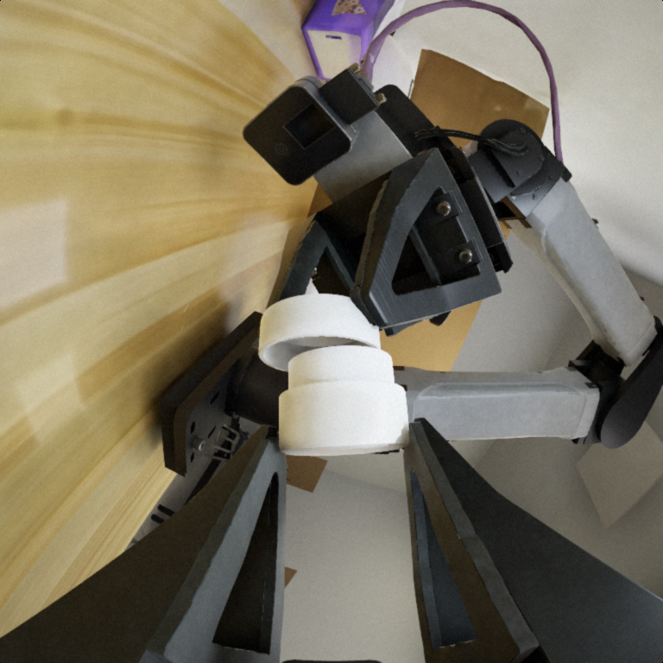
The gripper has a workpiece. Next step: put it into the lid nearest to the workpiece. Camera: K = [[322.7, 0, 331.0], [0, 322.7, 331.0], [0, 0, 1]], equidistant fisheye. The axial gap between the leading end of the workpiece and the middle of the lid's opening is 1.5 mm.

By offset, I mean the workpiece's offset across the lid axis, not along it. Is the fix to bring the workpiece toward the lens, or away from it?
Toward the lens, 1.9 mm.

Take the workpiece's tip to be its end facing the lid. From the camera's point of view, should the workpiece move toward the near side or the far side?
Toward the near side.

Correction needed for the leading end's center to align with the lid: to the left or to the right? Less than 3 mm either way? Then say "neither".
left

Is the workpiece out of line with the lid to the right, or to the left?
right

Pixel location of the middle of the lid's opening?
(319, 358)

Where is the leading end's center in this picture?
(340, 365)

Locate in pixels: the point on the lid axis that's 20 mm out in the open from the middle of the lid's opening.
(321, 430)

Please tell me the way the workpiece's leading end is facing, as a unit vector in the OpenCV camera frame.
[-0.05, -0.91, 0.41]

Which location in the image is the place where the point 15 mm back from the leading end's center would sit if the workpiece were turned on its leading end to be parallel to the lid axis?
(342, 418)

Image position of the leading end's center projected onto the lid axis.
(319, 363)

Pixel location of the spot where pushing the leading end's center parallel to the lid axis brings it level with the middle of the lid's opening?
(340, 359)
